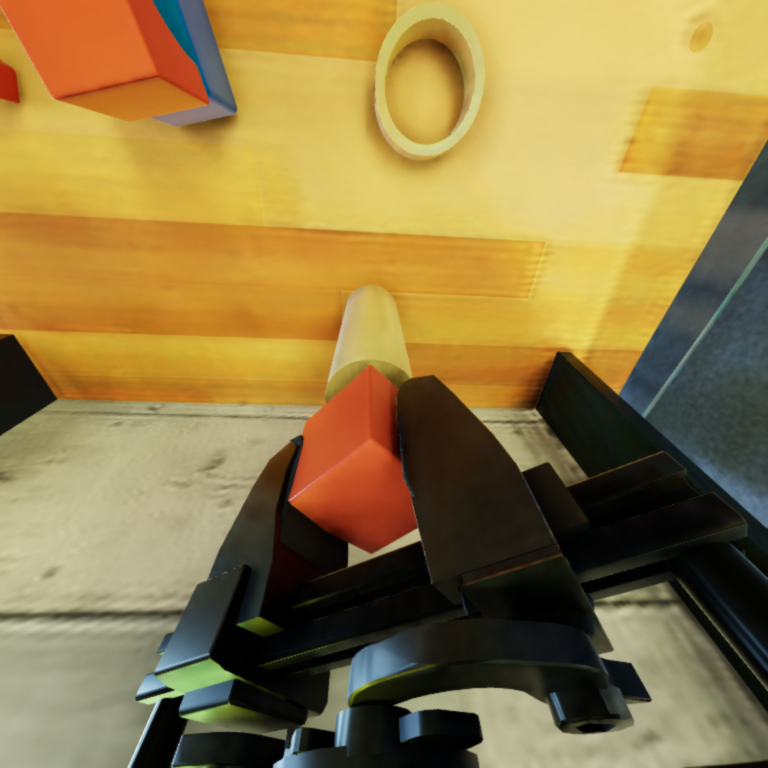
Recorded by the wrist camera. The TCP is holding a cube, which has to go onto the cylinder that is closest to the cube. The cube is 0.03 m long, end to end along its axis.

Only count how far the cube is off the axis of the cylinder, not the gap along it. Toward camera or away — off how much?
5.1 mm away from the camera.
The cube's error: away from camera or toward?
Away from the camera.
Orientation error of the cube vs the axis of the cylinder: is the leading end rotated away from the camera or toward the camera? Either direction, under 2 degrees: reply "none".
none
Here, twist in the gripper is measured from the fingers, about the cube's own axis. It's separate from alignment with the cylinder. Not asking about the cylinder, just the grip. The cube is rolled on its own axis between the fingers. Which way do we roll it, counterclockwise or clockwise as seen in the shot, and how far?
Clockwise, 12°
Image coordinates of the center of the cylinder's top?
[370, 399]
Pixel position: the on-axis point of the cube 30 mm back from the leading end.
[370, 505]
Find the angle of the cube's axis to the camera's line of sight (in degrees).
39 degrees
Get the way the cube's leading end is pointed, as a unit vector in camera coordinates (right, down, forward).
[-0.03, -0.53, 0.85]
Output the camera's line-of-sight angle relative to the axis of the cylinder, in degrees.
35 degrees
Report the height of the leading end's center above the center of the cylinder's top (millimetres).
4.7 mm
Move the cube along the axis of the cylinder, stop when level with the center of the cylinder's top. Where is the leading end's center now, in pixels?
[371, 412]
